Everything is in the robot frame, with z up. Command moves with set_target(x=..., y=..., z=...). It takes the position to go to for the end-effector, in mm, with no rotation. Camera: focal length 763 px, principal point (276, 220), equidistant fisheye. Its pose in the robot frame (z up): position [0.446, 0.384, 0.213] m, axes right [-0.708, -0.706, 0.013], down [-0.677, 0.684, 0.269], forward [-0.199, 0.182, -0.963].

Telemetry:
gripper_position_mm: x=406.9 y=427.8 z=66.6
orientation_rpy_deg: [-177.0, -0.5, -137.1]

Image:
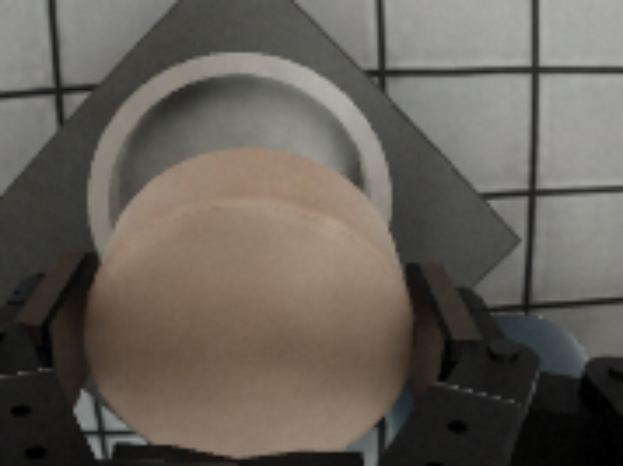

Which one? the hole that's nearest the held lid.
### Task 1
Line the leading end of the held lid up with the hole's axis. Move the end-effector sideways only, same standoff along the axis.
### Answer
set_target(x=416.0, y=423.9, z=66.6)
